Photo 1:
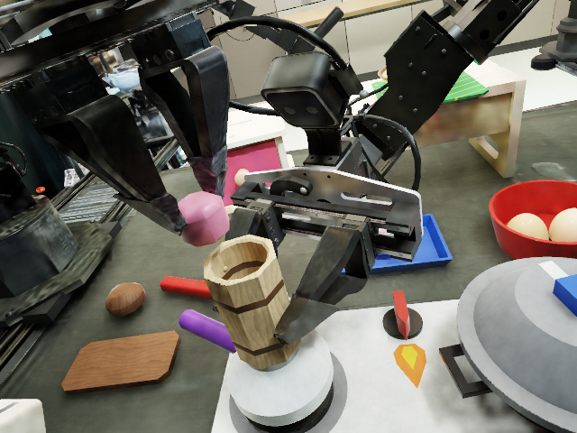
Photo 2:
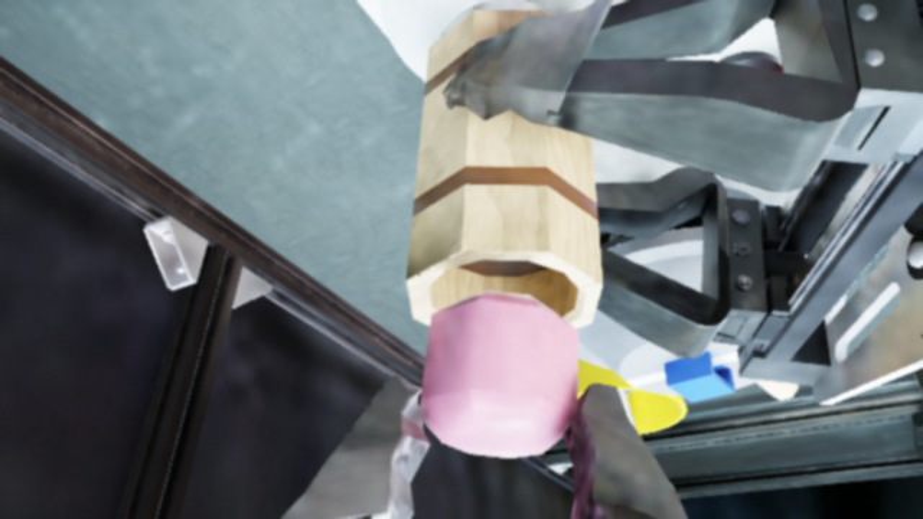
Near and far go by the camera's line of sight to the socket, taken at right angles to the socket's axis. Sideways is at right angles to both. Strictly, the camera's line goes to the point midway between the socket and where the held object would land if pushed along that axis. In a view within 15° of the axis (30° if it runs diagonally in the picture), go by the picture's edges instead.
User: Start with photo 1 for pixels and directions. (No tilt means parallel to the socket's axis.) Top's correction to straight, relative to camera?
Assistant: 4° away from the camera.
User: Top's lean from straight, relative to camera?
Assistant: 4° toward the camera.
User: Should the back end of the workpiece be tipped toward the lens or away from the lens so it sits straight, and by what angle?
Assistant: Away from the lens, 4°
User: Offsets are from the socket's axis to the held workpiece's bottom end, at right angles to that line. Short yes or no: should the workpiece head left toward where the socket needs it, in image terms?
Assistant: No
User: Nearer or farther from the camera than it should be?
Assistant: farther
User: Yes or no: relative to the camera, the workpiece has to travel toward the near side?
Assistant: Yes
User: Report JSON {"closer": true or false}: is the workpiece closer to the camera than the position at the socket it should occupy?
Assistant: {"closer": false}
